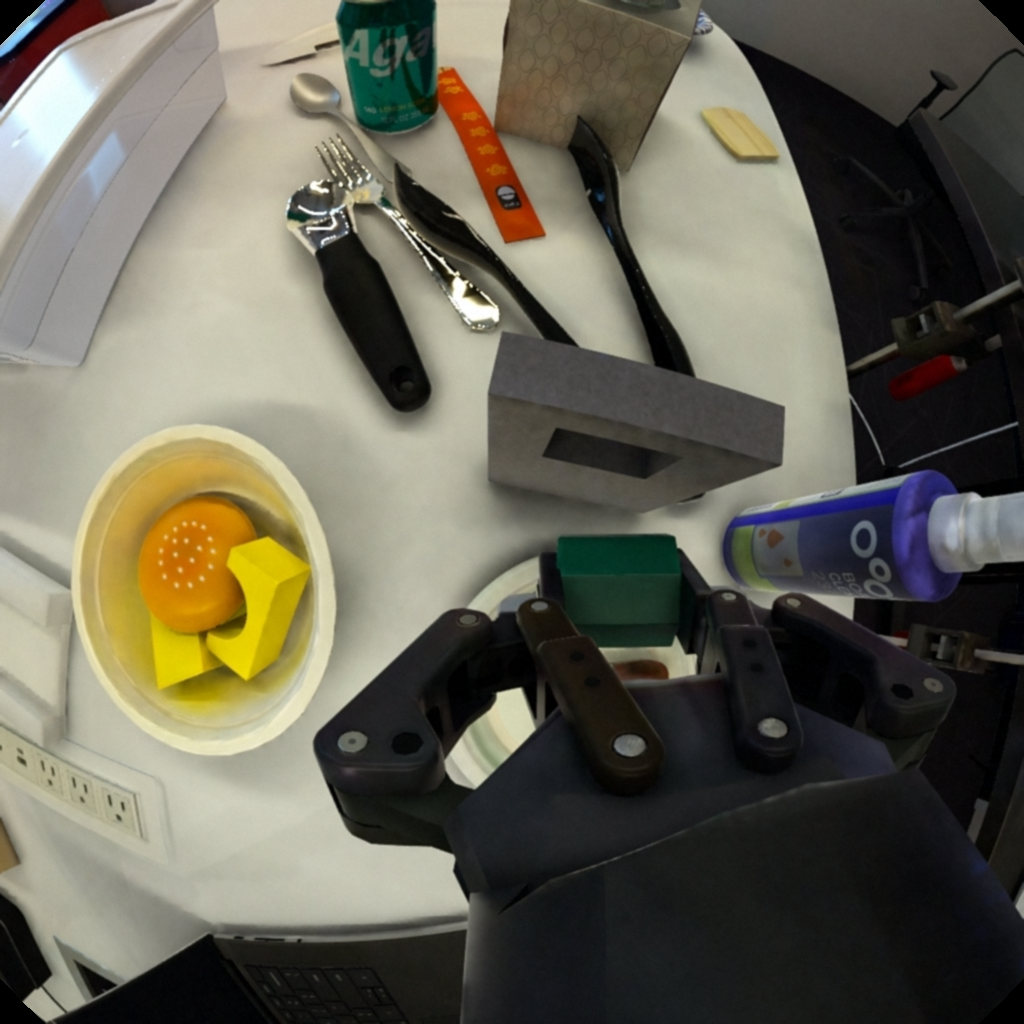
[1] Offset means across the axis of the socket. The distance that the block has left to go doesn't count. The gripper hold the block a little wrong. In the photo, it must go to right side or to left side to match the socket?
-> Left side
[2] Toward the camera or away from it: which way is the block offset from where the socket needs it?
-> Away
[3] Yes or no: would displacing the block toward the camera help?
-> Yes
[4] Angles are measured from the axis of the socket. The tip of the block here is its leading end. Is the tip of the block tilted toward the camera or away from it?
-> toward
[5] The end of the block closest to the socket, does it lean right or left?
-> It leans left.
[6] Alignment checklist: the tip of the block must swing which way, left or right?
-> right
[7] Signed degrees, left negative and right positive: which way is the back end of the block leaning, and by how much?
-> +10°
